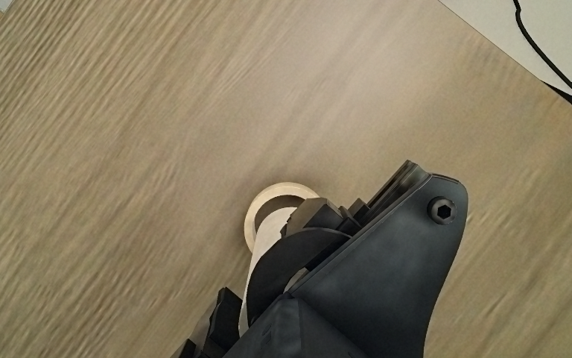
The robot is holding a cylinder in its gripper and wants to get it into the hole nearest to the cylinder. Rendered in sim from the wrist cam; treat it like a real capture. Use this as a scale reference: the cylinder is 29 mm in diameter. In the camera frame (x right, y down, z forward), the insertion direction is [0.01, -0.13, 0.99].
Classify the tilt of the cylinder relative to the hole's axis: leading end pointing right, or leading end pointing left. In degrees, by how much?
1° left
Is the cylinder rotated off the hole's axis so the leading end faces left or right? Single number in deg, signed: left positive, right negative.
1
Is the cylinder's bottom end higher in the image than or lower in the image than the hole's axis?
higher
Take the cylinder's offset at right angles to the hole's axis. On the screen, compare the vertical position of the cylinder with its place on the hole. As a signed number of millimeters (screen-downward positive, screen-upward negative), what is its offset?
-2 mm
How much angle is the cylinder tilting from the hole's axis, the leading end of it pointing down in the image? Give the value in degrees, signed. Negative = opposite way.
0
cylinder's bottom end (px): (291, 241)
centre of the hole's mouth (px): (287, 229)
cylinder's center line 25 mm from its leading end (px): (292, 258)
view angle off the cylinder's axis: 14°
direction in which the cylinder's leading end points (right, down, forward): [0.00, -0.13, 0.99]
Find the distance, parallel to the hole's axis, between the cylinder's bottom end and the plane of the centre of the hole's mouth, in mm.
Unclear from nearly end-on: roughly 23 to 51 mm. A side view would settle it.
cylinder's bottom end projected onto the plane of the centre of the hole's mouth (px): (291, 225)
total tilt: 1°
